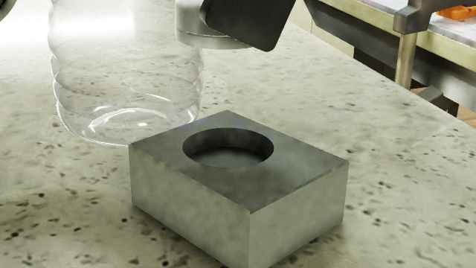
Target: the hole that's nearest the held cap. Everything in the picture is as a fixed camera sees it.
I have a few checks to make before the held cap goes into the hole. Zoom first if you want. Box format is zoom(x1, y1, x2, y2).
zoom(120, 18, 370, 268)
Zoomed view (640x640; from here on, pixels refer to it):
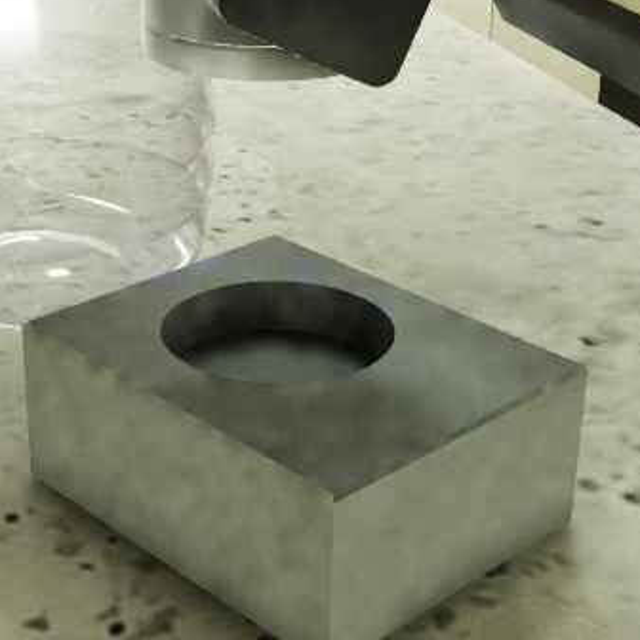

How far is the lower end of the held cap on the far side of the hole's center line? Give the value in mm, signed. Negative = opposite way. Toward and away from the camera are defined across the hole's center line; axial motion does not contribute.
-1

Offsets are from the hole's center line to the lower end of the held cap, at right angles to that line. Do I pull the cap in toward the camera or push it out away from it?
Push it out away from the camera, 1 mm.

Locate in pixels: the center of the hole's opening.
[277, 328]

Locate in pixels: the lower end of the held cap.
[267, 50]

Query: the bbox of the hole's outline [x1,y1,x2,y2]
[160, 281, 395, 383]

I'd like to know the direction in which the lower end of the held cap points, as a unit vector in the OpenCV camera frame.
[-0.02, 0.91, 0.42]

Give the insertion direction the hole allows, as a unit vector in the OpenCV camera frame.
[-0.02, 0.91, 0.42]

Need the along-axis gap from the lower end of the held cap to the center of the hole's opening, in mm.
36

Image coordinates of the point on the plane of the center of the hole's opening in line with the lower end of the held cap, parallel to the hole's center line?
[263, 332]

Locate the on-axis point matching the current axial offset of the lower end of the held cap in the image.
[282, 48]
